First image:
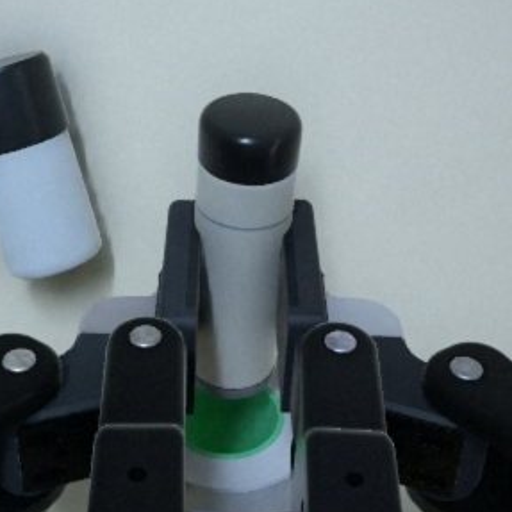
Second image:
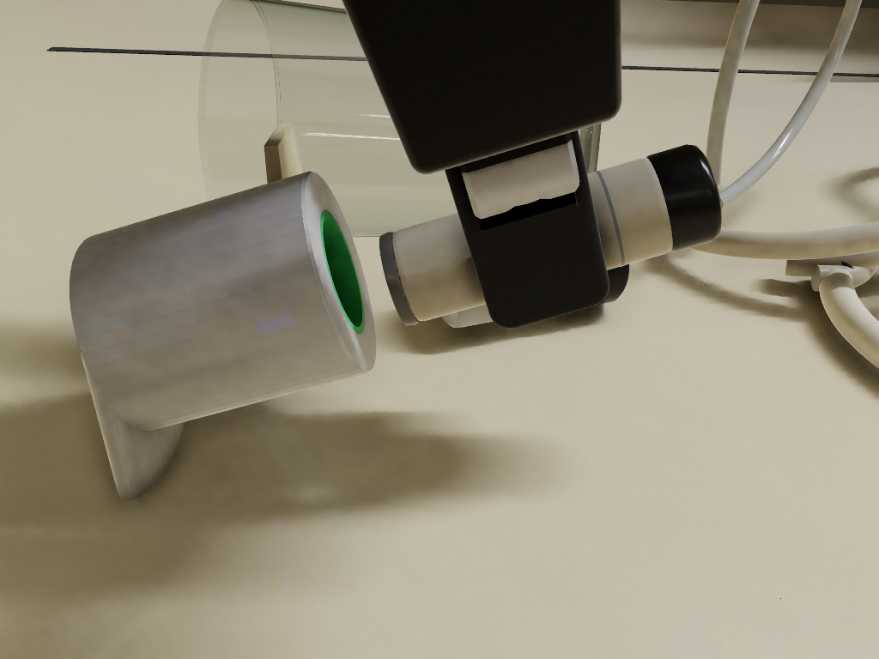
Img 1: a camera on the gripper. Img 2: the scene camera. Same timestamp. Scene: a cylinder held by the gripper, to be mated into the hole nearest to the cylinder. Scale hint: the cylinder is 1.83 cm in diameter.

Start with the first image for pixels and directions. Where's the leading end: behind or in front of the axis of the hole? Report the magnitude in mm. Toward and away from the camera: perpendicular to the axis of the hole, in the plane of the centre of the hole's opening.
4.5 mm behind
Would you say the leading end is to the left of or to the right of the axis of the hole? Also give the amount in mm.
0.3 mm right
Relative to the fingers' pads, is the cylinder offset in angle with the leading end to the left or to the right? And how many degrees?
1° left
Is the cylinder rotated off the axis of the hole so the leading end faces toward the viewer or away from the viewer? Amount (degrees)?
1° away
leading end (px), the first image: (230, 367)
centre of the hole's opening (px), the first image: (225, 413)
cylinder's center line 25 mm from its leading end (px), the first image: (238, 272)
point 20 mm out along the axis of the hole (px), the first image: (231, 340)
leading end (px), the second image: (393, 280)
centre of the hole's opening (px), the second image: (343, 272)
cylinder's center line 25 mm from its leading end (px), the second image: (520, 244)
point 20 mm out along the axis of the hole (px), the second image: (444, 243)
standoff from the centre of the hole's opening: 8.5 mm
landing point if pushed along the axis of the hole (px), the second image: (351, 292)
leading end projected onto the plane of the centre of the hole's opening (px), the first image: (228, 398)
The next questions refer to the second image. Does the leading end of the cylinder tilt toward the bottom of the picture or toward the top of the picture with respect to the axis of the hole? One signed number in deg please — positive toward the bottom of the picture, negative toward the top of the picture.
1
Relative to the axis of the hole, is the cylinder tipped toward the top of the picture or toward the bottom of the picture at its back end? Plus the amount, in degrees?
1° up
